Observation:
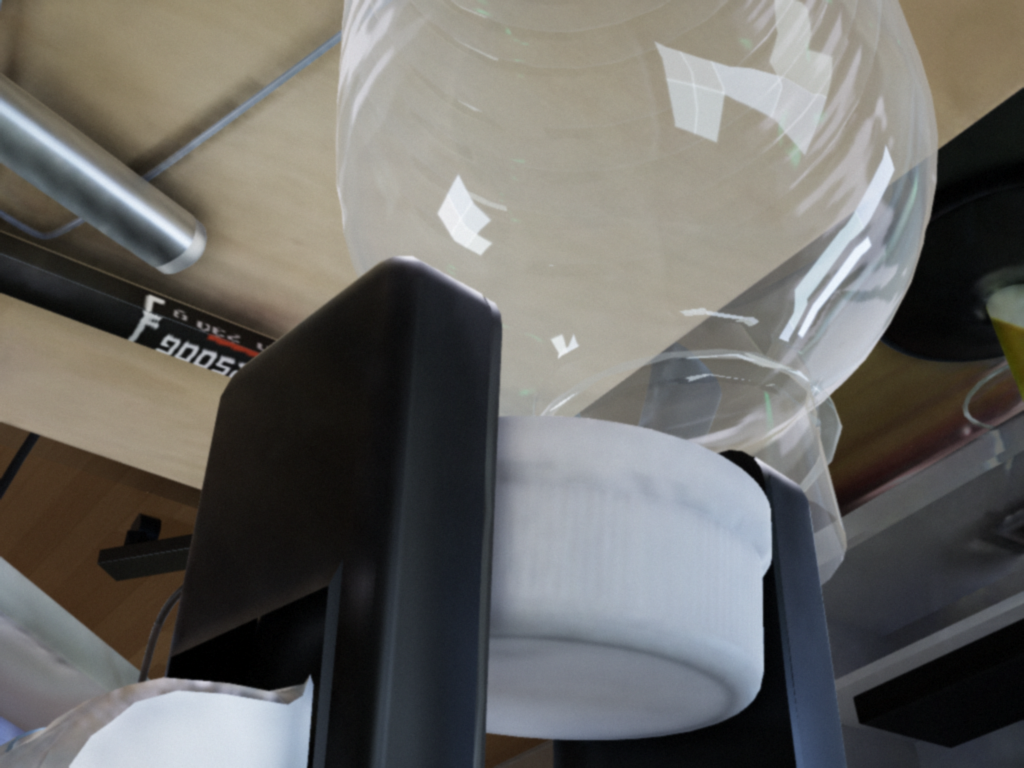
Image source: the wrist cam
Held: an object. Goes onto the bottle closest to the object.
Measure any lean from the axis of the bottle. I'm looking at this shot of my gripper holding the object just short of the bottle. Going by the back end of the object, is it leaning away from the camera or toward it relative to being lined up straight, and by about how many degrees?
Away from the camera, 7°

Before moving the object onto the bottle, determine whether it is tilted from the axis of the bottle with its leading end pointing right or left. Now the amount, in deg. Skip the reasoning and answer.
right, 8°

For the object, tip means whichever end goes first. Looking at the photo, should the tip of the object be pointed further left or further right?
It should be pointed further left.

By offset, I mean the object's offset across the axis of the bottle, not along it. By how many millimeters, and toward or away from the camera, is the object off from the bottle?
17.7 mm toward the camera.

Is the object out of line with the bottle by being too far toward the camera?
Yes

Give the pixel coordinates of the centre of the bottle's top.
(681, 466)

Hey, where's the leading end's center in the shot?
(555, 513)

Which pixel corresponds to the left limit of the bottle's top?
(521, 486)

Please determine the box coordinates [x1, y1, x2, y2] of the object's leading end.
[344, 412, 769, 586]

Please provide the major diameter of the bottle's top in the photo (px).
322 px

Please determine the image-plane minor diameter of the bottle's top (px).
176 px

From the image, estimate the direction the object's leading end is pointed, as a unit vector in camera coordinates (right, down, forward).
[0.07, -0.87, 0.50]

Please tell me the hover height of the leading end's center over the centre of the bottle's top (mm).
14.0 mm

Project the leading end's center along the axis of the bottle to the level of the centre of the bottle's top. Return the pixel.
(542, 353)
